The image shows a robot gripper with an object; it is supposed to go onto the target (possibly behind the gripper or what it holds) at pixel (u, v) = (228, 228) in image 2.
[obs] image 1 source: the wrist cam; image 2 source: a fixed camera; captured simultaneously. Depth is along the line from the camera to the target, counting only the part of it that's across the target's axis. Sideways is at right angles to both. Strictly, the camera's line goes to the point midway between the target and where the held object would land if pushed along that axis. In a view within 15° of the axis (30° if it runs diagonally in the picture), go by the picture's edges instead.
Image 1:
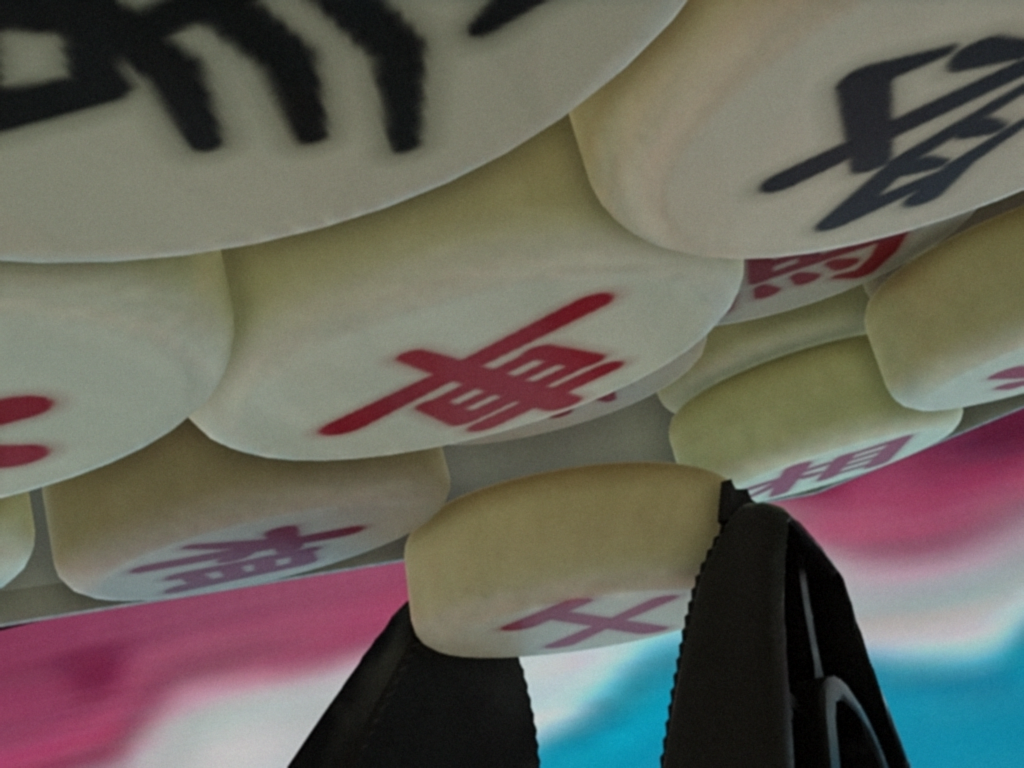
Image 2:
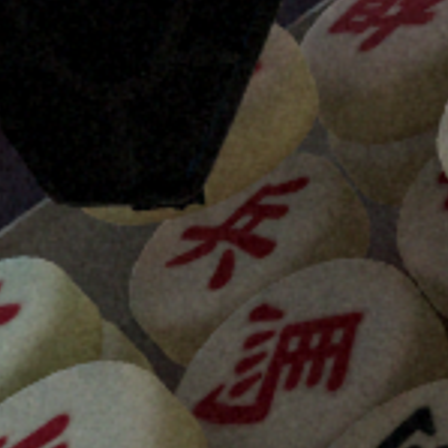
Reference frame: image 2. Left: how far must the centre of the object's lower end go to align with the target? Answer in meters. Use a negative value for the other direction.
0.0030
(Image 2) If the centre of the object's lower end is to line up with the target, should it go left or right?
left
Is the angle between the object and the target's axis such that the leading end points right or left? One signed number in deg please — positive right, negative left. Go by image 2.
-9
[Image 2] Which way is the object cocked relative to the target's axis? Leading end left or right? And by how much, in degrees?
left, 9 degrees
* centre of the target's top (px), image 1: [558, 397]
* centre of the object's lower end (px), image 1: [570, 510]
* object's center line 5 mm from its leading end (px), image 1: [580, 572]
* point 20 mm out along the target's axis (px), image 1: [626, 635]
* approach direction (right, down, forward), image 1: [-0.26, -0.93, 0.26]
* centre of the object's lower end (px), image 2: [204, 151]
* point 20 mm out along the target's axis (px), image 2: [119, 92]
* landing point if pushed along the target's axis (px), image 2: [254, 215]
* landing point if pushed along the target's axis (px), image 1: [537, 394]
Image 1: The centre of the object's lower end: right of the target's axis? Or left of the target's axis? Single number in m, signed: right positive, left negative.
-0.0016
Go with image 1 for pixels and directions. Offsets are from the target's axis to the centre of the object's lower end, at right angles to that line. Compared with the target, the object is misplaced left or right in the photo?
Left
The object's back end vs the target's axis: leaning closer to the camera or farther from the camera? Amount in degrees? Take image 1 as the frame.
closer, 6 degrees
